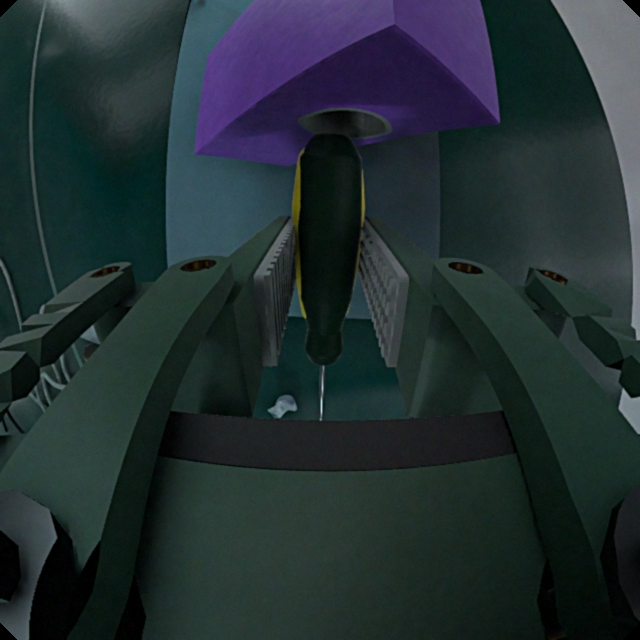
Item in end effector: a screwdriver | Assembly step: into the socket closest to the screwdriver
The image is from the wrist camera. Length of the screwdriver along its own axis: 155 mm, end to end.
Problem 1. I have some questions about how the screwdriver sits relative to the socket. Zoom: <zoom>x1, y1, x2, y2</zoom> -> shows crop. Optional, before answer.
<zoom>170, 0, 540, 370</zoom>
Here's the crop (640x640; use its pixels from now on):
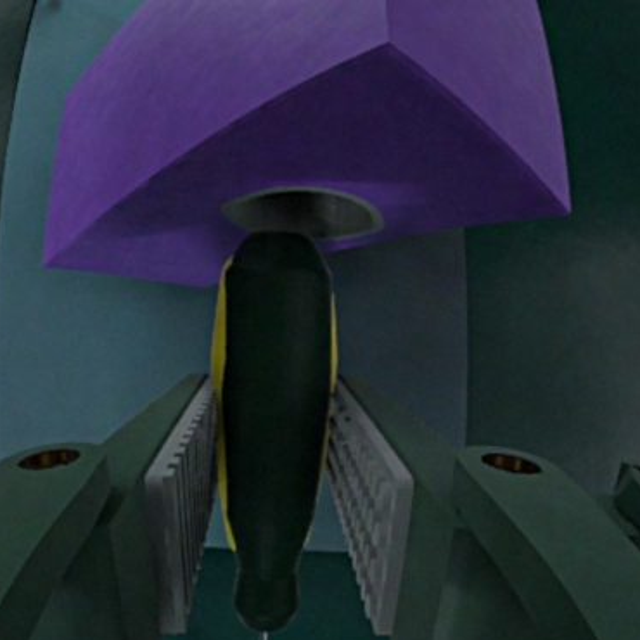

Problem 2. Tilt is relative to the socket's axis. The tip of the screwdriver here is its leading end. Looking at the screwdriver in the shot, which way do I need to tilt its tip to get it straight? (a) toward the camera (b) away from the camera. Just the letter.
b

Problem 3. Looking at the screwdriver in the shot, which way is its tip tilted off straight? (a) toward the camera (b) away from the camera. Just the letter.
a
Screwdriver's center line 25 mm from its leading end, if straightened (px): (274, 343)
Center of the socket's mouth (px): (304, 217)

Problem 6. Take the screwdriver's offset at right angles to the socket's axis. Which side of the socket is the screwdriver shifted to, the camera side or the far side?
The far side, 4 mm.
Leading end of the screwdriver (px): (278, 230)
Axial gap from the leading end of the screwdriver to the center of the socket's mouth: 2 mm
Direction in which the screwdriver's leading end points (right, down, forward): [0.03, -0.91, -0.41]
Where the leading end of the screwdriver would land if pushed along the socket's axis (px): (279, 223)
